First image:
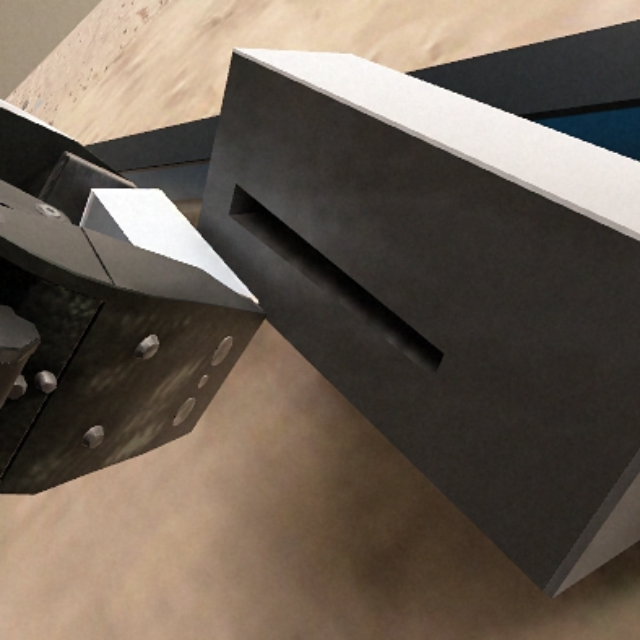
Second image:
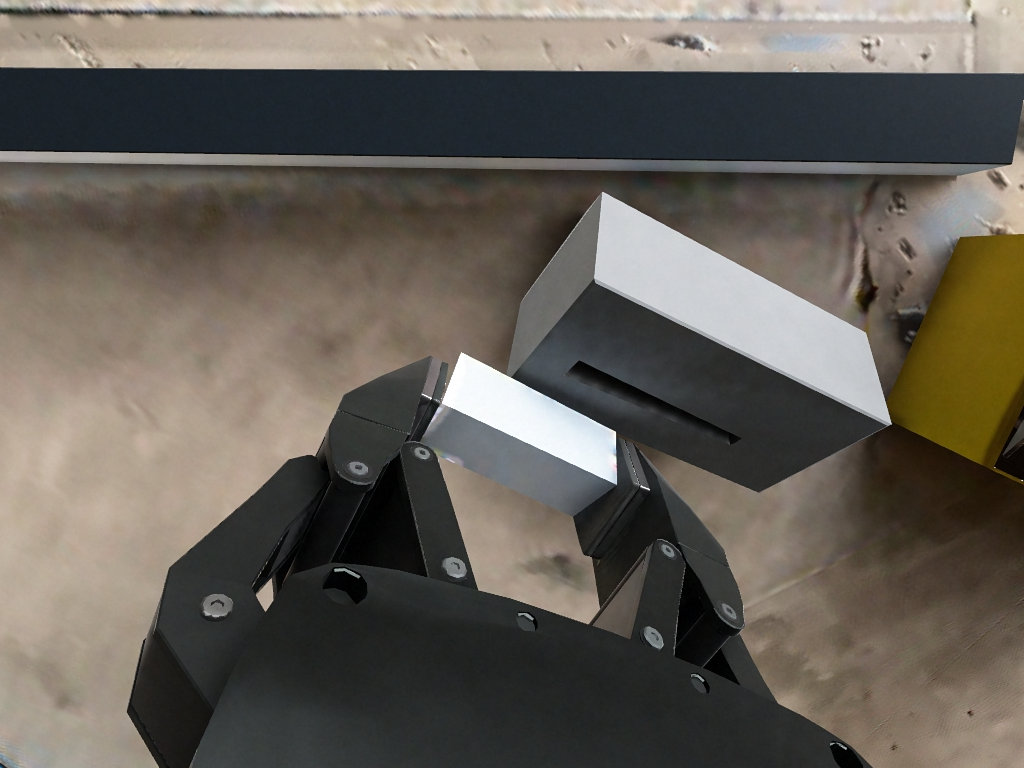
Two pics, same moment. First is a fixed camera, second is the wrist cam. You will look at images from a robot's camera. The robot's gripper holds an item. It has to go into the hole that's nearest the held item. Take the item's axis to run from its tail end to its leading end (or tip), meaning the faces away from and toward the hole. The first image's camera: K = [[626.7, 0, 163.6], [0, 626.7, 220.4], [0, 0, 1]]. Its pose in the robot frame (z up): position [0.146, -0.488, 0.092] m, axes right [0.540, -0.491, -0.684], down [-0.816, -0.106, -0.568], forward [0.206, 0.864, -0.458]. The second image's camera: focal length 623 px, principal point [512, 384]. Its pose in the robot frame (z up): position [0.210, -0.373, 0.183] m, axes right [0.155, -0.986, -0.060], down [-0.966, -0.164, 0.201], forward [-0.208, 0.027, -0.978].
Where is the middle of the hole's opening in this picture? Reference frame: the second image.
[659, 405]
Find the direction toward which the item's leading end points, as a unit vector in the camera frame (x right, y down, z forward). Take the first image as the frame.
[0.88, 0.07, 0.48]
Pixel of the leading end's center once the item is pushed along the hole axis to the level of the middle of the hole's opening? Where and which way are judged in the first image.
[214, 238]
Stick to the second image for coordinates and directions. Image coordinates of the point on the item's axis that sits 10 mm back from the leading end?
[535, 420]
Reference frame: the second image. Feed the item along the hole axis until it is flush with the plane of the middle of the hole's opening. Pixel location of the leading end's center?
[541, 385]
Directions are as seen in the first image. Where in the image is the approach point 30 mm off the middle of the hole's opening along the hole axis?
[166, 288]
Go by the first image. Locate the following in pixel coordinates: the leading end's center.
[203, 239]
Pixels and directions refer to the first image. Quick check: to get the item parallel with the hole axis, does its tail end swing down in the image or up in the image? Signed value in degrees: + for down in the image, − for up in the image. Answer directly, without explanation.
9
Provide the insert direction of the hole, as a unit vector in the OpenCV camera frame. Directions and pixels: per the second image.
[0.15, -0.78, 0.61]
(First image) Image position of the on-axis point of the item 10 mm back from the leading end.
[162, 237]
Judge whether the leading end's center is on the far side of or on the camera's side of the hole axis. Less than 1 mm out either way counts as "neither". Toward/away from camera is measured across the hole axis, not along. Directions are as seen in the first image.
Far side
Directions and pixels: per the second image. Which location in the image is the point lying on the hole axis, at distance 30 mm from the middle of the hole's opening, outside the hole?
[659, 506]
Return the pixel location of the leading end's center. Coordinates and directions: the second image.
[540, 393]
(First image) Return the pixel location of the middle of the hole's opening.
[317, 263]
